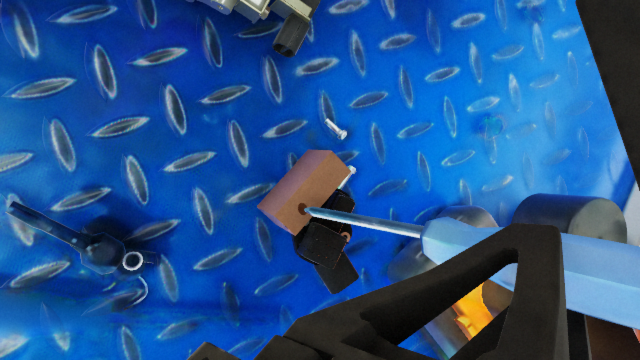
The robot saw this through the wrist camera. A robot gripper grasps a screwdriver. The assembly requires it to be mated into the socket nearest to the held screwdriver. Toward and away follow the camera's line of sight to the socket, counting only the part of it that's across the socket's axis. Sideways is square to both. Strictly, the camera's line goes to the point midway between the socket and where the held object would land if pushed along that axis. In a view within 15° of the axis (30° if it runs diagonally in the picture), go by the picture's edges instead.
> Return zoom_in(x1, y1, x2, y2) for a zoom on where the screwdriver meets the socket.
zoom_in(260, 150, 360, 250)
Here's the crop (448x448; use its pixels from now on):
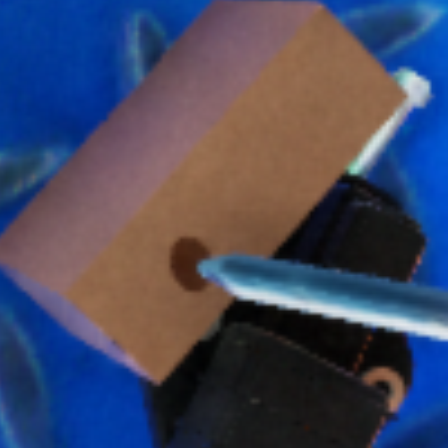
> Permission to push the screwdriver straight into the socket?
Not yet. Swing the screwdriver's tail end 4° toward the bottom of the picture and 11° nearer to the camera, pivoting on its leading end. Then slide it straight in.
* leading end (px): [204, 268]
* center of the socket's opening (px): [191, 264]
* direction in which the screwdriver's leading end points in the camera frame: [-0.55, -0.07, 0.83]
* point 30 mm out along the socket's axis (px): [280, 299]
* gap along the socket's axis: 5.0 mm
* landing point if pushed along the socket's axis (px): [191, 262]
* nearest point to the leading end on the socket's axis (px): [205, 269]
